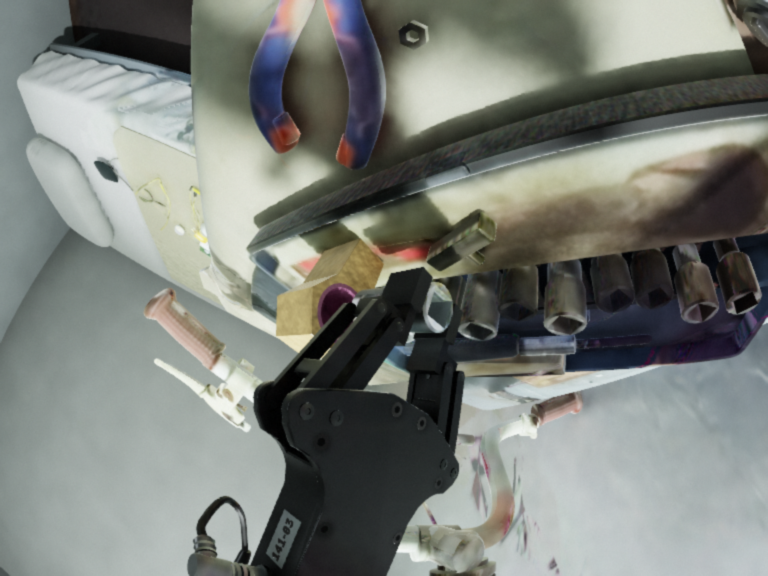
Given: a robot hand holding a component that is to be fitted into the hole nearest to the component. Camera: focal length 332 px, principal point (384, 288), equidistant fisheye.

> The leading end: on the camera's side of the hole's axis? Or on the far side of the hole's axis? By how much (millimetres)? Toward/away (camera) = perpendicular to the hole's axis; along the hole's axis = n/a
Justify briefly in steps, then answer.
Leading end at (366, 310), hole at (342, 314)
Gap along the axis ≈ 7.3 mm
Pushed straight in, it lands at (356, 311)
Its miss has a component of 13.6 px away from the camera
Scale that way ≈ 1.47 px/mm
Offset = 13.6 / 1.47 = 9.3 mm
Final answer: Far side, 9.3 mm
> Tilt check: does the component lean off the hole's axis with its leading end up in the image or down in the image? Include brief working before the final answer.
Leading end at (366, 310)
30 mm back along its center line: (412, 308)
If it were straight, that would be at (414, 303)
The difference has a component of 4.7 px down in the image
At about 2.29 px/mm, that's 4.7 / 2.29 = 2.1 mm
Its back end leans asin(2.1 / 30) = 4° that way, so its leading end points up in the image
Final answer: Up
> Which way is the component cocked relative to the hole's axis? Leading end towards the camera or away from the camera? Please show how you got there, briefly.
Leading end at (366, 310)
30 mm back along its center line: (412, 308)
If it were straight, that would be at (414, 303)
The difference has a component of 2.6 px towards the camera
At about 1.37 px/mm, that's 2.6 / 1.37 = 1.9 mm
Its back end leans asin(1.9 / 30) = 4° that way, so its leading end points away from the camera
Final answer: Away
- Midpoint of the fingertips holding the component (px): (428, 291)
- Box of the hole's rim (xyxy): [321, 287, 362, 341]
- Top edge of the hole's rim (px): (339, 287)
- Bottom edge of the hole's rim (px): (346, 341)
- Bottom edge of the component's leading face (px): (367, 331)
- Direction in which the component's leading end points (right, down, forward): [-0.70, 0.07, 0.71]
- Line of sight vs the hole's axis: 41 deg
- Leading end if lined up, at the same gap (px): (352, 312)
